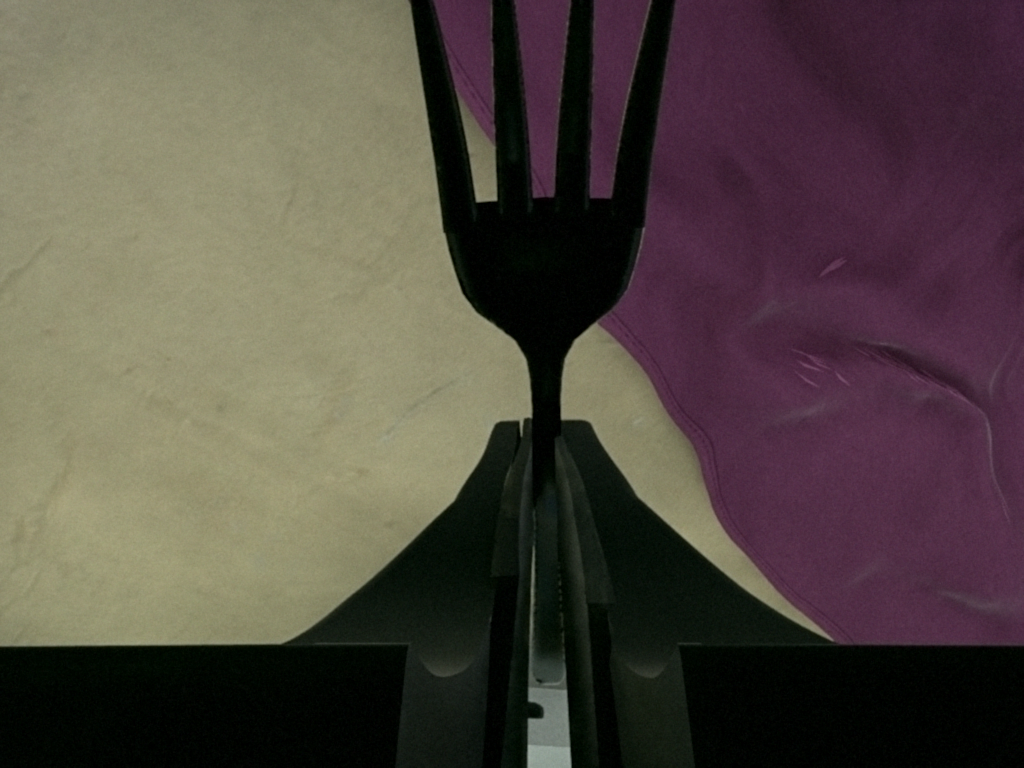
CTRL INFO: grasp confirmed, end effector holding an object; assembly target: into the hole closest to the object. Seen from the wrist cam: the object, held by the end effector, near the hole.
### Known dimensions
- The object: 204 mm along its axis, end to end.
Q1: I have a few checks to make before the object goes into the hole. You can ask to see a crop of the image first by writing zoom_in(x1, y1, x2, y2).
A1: zoom_in(460, 580, 630, 750)
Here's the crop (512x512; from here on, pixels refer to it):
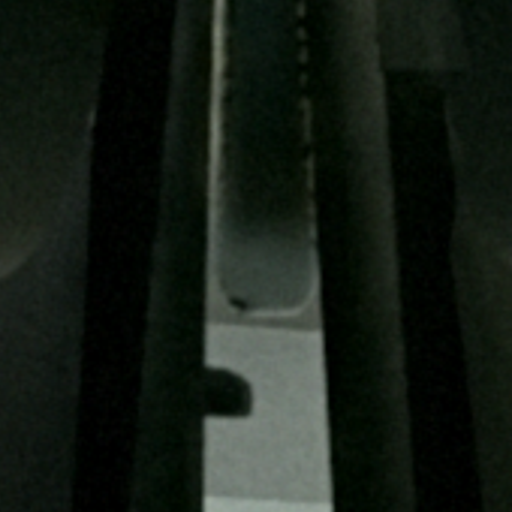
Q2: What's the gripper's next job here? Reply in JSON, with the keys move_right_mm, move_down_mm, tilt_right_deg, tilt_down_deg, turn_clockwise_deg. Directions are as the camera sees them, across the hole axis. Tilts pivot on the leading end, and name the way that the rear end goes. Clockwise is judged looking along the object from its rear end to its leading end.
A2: {"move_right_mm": -3.0, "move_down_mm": 3.2, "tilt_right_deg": 17, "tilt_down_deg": -1, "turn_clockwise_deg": 0}
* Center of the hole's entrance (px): x=190, y=389
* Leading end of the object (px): x=266, y=310
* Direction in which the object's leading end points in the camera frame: [0.03, 0.56, 0.83]
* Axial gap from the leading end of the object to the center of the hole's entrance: 13.8 mm
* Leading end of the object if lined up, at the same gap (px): x=234, y=345
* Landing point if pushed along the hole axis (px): x=221, y=355
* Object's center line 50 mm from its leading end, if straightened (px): x=471, y=105
